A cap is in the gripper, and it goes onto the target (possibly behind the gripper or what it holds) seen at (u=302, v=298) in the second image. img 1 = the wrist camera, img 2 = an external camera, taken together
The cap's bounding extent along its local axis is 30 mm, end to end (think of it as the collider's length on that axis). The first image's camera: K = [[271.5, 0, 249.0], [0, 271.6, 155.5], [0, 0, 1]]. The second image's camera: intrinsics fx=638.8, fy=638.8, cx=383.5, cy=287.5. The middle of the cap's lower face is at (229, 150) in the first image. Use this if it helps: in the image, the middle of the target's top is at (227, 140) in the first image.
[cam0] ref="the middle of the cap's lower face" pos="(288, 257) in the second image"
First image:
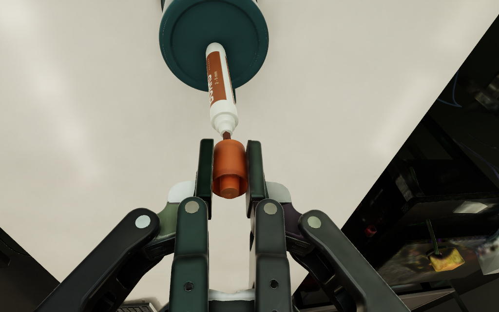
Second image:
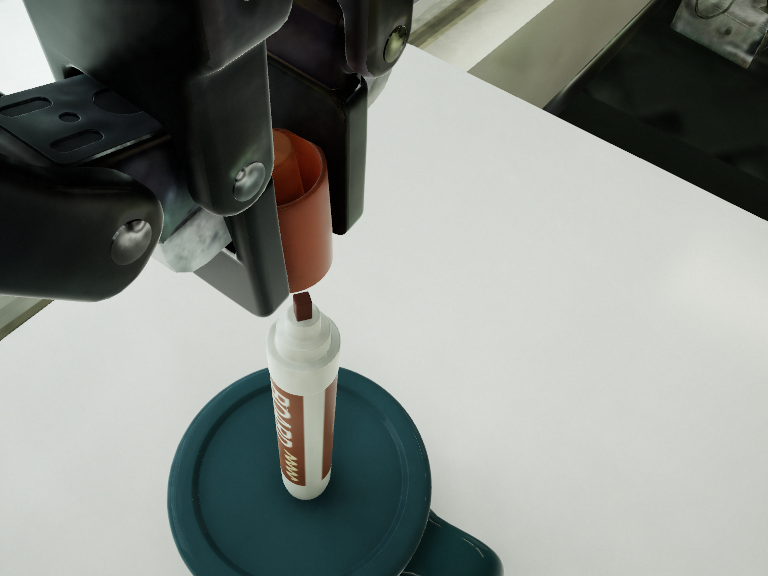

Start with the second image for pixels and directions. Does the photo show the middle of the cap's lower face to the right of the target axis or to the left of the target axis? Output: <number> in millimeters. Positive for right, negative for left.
-2.6

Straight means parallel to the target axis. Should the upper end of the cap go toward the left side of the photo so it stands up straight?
No

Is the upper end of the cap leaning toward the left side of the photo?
Yes

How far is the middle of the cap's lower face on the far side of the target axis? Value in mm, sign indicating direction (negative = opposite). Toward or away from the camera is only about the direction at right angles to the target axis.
2.2

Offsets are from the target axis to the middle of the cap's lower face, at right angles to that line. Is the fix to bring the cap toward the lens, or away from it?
Toward the lens, 2.2 mm.

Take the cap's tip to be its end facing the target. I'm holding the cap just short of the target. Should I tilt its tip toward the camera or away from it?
Toward the camera.

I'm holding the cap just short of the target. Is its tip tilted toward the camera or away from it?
Away from the camera.
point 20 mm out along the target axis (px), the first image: (230, 166)
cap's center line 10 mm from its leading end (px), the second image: (282, 226)
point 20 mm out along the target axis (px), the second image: (301, 238)
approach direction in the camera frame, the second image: [-0.09, 0.59, 0.81]
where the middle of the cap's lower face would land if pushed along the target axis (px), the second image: (290, 290)
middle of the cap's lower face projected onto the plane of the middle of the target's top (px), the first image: (227, 136)
